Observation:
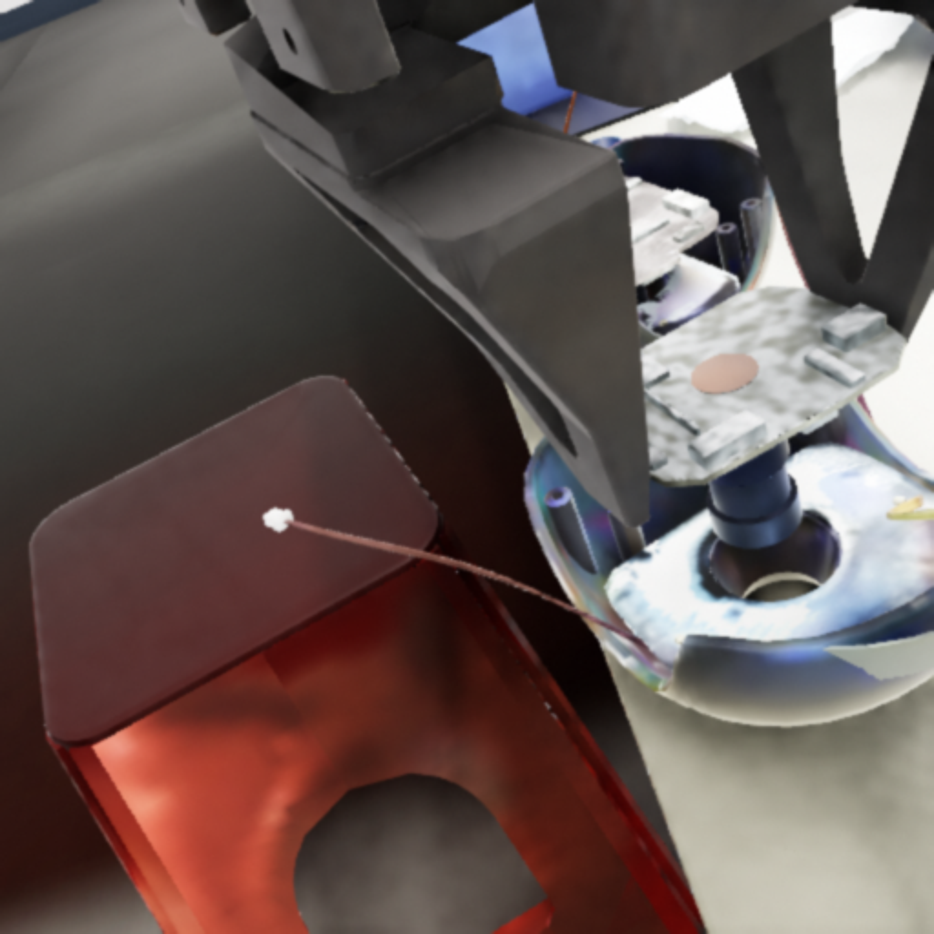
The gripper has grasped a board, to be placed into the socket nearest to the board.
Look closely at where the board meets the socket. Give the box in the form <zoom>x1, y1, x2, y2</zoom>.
<zoom>570, 320, 900, 650</zoom>
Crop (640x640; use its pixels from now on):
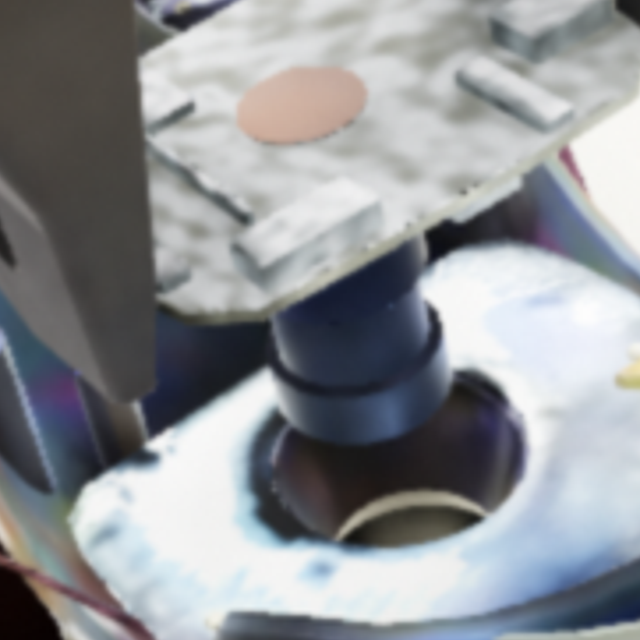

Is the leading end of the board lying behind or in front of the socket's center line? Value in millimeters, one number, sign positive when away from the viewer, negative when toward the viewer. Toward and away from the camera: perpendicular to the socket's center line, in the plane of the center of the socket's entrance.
3.0

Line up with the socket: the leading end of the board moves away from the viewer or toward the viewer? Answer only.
Toward

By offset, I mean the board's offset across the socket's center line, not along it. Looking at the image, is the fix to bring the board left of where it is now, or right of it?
The fix is to bring it right.

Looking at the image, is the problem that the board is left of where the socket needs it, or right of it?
It's left of it.

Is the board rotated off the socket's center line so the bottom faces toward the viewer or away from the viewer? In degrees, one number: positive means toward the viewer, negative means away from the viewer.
1

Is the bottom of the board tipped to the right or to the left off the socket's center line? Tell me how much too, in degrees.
Right, 1°

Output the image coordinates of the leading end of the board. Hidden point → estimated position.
[364, 387]

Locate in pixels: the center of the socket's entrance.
[397, 452]

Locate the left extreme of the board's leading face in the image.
[278, 403]

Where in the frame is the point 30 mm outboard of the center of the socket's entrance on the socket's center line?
[348, 210]

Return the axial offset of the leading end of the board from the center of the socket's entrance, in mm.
6.2 mm

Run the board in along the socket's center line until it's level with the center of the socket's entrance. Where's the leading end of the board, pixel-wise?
[373, 433]
